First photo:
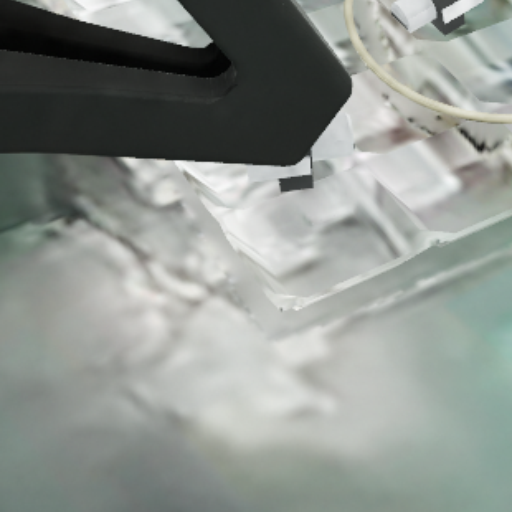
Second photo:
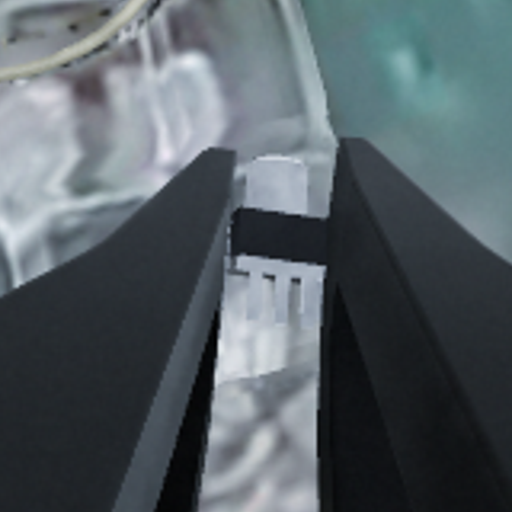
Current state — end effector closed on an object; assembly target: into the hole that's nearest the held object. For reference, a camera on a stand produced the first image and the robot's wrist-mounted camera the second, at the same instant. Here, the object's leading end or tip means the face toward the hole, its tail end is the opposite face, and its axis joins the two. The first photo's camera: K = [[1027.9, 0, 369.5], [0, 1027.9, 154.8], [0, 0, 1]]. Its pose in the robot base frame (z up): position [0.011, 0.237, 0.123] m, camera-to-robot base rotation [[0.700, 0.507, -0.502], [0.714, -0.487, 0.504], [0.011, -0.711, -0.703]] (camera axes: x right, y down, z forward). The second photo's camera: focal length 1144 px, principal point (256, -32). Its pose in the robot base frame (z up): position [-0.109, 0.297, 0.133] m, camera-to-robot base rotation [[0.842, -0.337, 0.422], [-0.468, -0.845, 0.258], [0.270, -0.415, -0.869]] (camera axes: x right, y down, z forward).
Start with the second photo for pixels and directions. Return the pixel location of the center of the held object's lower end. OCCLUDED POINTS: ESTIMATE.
(259, 255)
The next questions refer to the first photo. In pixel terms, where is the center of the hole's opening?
(324, 232)
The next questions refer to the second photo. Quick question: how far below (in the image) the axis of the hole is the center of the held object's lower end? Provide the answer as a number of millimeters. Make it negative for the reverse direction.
+3.3
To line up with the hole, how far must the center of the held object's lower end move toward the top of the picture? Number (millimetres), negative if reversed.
+3.3
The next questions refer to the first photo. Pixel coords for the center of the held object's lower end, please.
(292, 165)
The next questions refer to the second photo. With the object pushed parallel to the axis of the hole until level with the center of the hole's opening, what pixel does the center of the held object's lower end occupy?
(236, 272)
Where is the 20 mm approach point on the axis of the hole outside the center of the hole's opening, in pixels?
(341, 203)
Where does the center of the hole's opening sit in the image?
(281, 245)
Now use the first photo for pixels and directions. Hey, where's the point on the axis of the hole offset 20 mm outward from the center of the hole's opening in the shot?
(321, 132)
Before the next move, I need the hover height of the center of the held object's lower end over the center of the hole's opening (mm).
9.4
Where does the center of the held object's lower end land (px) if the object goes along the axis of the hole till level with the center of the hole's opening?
(294, 210)
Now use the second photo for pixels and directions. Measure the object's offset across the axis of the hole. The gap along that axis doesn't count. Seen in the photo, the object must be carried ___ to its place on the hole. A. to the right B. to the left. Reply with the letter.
A
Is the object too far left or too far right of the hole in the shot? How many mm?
Left, 5.3 mm
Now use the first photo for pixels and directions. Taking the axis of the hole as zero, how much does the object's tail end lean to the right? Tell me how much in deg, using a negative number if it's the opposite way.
-1
